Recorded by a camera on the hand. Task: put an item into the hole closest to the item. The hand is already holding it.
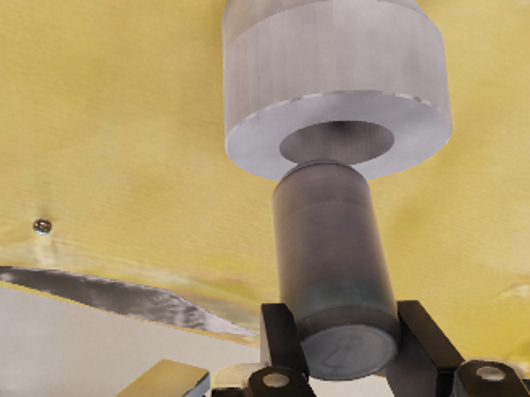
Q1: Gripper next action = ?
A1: Swing the item's tail end 4.6 degrees to the left and 26.7 degrees away from the viewer, pivoting on its leading end. Shift the item 5.5 mm to the right. Then push it straight in.
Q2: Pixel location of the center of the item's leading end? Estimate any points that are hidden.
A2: (318, 191)
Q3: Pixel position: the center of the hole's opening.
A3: (336, 145)
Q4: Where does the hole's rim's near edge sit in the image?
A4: (335, 120)
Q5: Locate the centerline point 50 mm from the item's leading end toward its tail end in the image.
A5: (342, 339)
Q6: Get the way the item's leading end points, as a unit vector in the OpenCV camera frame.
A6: [-0.03, -0.76, 0.65]
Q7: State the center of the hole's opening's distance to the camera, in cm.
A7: 20.2 cm
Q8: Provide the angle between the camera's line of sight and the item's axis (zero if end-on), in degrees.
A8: 43.7 degrees
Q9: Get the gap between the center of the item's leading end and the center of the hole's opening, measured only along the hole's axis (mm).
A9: 13.0 mm
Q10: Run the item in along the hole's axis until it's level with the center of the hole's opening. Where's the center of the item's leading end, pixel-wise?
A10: (316, 148)
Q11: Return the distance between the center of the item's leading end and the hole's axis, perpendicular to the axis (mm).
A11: 5.5 mm
